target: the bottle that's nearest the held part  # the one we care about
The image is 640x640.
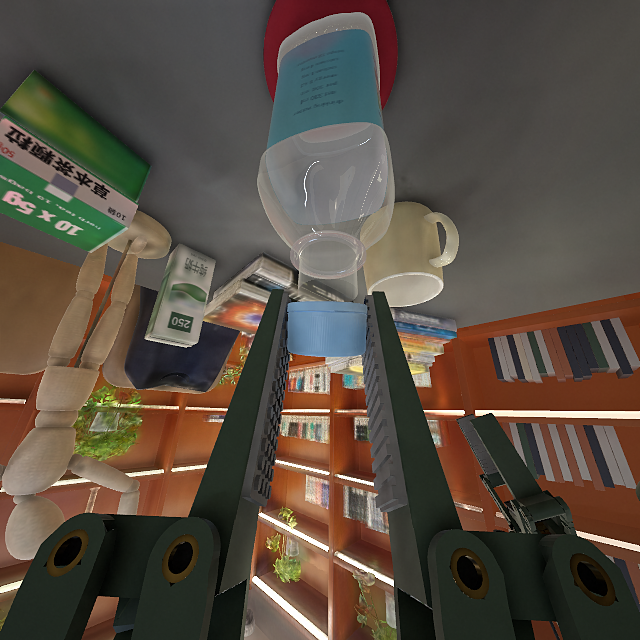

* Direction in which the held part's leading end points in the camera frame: [0.02, -1.00, 0.02]
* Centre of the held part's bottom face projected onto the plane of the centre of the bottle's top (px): [327, 256]
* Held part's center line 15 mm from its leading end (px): [326, 342]
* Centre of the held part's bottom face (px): [327, 305]
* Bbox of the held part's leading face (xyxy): [287, 300, 367, 308]
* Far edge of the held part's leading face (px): [327, 307]

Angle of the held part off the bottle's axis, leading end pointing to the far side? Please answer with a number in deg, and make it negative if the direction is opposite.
-20

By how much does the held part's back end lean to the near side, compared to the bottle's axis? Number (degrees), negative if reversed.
-20
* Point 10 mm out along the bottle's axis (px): [327, 279]
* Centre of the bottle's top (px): [328, 259]

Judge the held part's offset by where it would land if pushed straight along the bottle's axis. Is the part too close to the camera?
Yes.
